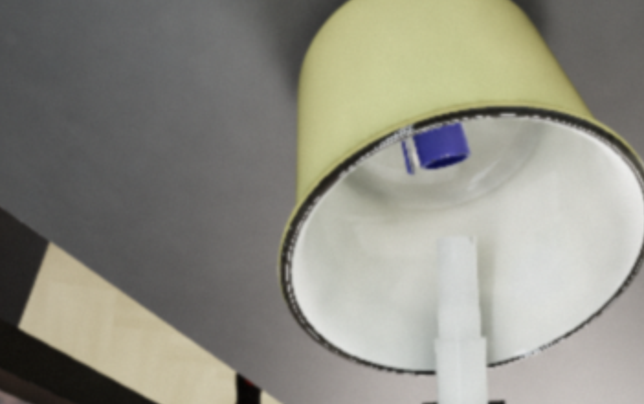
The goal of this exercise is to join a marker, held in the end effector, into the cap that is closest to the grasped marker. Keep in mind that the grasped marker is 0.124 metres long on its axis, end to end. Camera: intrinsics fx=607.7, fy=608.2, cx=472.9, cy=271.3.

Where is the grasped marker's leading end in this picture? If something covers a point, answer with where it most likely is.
(455, 237)
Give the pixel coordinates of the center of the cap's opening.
(446, 162)
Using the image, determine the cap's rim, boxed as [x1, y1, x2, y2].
[424, 154, 467, 169]
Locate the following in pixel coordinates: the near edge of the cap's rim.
(445, 157)
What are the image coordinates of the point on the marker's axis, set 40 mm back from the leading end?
(461, 371)
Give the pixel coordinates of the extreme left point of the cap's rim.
(424, 167)
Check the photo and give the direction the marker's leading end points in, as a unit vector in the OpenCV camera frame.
[-0.04, -1.00, 0.02]
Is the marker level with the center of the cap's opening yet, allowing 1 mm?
no
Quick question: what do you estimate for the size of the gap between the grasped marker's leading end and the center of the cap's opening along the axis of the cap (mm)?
22.7 mm
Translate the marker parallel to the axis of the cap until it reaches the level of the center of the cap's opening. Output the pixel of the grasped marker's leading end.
(436, 164)
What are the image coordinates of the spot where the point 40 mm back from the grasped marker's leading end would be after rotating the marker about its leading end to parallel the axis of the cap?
(490, 367)
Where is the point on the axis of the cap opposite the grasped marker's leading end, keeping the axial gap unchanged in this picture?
(465, 235)
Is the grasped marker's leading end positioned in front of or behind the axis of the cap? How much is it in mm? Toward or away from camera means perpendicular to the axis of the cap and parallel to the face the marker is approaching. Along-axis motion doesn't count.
Hard to tell from this view: somewhere between 9.0 mm in front and 2.0 mm behind. I'd look again from closer, or from another side.
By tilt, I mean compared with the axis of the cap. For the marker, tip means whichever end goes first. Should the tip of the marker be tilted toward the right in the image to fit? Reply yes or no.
no
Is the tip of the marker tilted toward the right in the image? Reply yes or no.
yes
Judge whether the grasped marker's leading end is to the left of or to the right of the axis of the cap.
left
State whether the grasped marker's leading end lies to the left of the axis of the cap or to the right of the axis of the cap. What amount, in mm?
left, 3.2 mm
